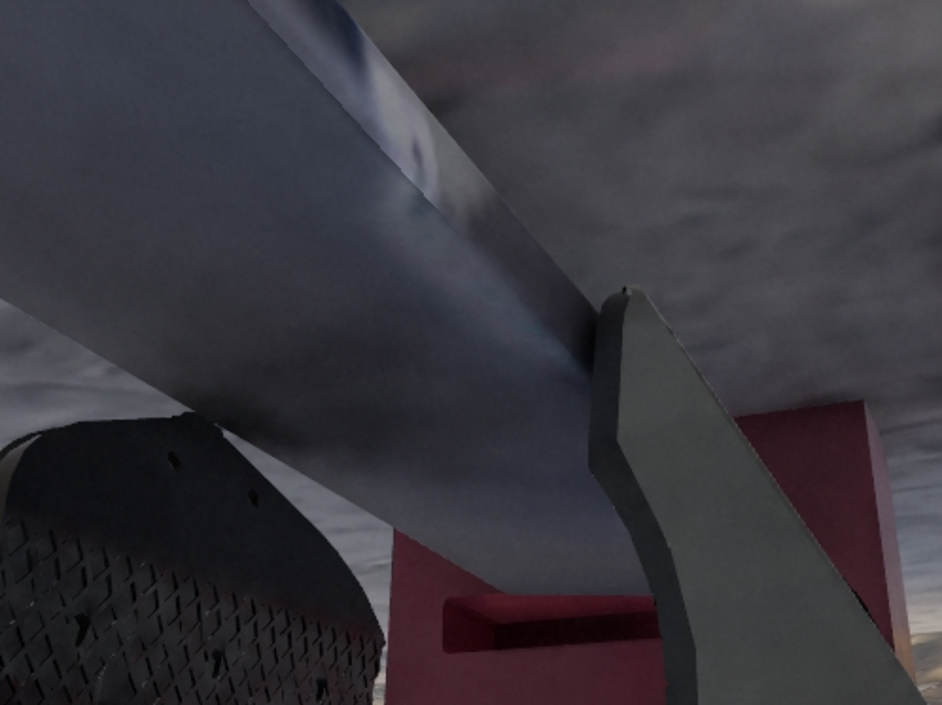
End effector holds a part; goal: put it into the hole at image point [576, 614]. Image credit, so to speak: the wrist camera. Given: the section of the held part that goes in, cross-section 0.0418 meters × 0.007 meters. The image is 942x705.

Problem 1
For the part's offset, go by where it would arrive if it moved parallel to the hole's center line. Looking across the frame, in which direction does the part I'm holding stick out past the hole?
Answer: To the right.

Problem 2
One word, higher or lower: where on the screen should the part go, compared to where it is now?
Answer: lower

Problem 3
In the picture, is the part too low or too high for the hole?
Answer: It's too high in the picture.

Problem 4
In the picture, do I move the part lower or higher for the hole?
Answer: Move it lower in the picture.

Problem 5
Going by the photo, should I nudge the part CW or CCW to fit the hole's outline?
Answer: Nudge it 4.9° CCW.

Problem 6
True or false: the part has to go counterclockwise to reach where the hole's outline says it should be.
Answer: True.
